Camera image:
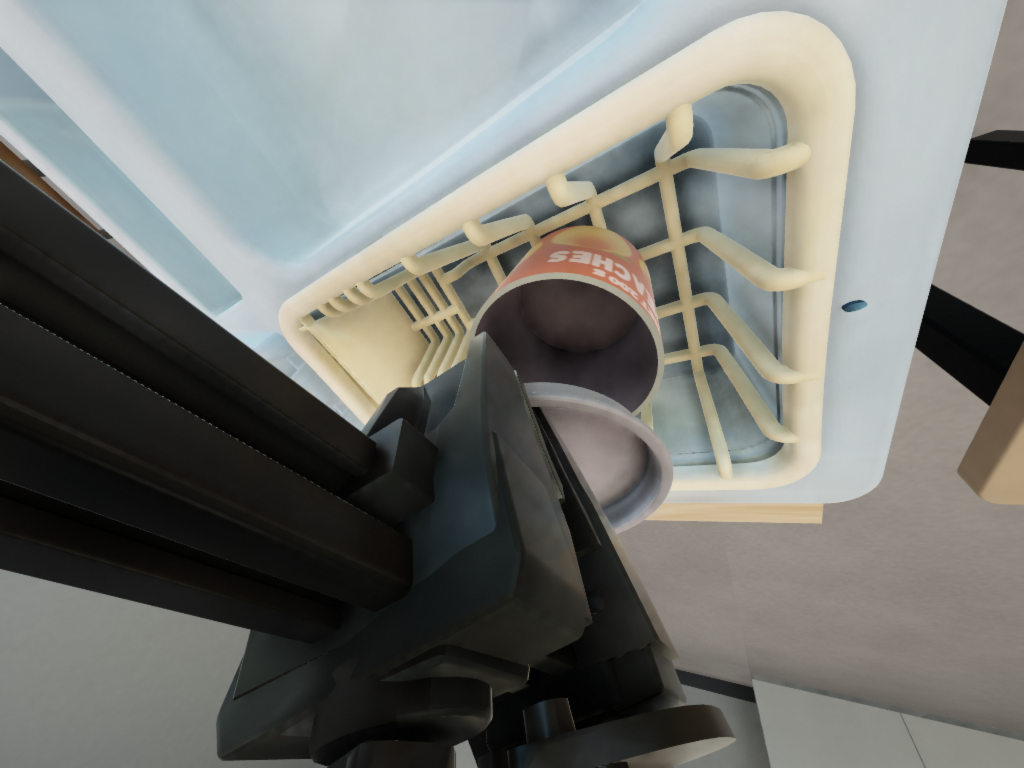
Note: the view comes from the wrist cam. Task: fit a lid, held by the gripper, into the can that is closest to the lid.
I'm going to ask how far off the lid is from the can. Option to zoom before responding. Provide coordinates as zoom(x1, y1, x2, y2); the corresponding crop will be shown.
zoom(340, 150, 810, 620)
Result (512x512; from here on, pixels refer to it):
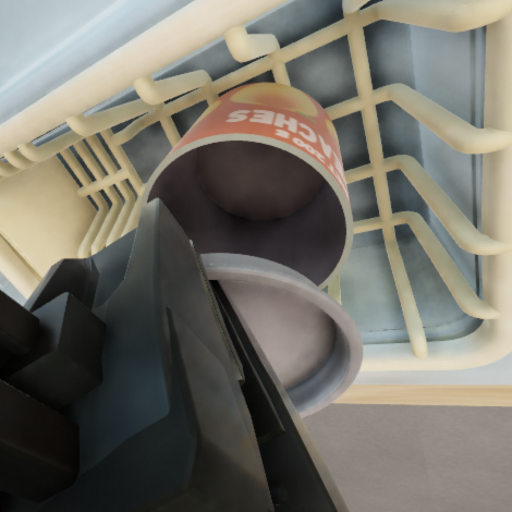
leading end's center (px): (218, 340)
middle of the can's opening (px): (237, 237)
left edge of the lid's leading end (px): (106, 326)
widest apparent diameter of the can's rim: 202 px
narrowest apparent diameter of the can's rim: 162 px
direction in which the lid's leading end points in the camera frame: [0.07, -0.63, 0.77]
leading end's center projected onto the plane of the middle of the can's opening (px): (237, 267)
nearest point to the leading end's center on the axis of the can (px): (217, 309)

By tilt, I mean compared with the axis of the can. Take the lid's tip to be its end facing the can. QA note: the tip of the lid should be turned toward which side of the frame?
Right

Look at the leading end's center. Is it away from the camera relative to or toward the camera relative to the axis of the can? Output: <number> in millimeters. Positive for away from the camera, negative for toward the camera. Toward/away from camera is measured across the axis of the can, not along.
+11.8

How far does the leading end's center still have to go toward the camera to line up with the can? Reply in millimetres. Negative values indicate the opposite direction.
+11.8

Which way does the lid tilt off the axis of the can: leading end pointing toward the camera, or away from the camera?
away
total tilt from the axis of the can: 12°
